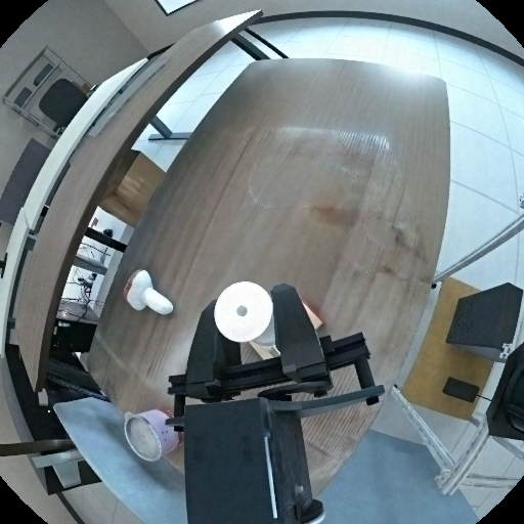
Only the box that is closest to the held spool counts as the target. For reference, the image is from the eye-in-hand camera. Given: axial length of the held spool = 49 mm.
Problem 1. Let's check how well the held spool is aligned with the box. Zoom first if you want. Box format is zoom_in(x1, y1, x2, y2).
zoom_in(230, 230, 400, 400)
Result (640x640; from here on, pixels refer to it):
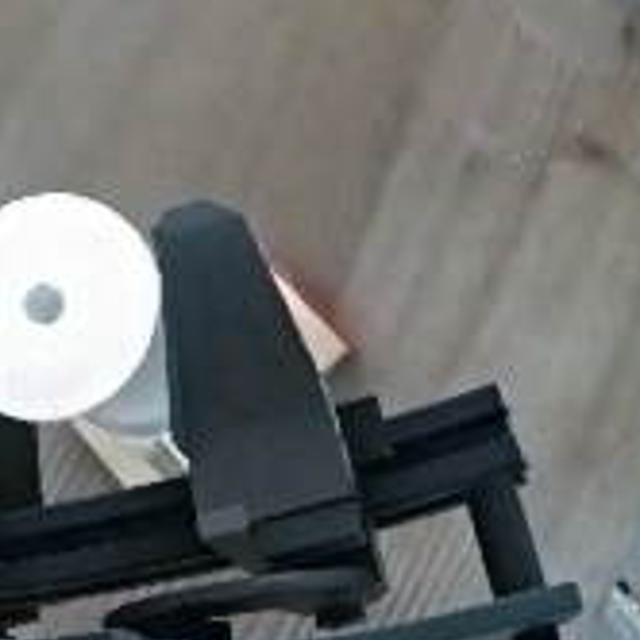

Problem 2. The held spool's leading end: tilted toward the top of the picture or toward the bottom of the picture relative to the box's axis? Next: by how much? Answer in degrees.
7° down

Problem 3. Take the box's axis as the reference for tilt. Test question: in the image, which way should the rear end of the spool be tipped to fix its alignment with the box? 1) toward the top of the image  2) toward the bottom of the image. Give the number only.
2

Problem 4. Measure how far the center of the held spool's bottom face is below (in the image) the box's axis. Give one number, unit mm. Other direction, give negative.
-3.8

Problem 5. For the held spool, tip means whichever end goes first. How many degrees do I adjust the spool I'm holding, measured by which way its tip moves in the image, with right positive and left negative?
3°

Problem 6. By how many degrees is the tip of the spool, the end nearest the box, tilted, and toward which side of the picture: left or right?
3° to the left

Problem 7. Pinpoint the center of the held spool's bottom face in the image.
[142, 354]

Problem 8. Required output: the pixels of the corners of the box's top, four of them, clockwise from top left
[47, 395], [232, 217], [353, 343], [154, 523]

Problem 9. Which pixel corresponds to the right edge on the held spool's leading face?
[225, 353]

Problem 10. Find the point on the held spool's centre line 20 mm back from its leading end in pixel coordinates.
[109, 338]

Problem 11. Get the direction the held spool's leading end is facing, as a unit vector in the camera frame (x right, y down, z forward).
[0.28, 0.38, 0.88]

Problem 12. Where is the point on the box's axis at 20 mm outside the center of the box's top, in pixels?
[174, 373]

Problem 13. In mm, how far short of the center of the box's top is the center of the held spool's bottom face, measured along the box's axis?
Unclear when looking along the axis: about 67 to 92 mm. A look from the side would settle it.

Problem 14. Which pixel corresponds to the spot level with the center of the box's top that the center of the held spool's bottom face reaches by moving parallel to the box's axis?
[237, 358]

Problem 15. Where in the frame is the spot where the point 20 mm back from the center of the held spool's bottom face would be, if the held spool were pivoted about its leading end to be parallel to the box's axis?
[102, 352]
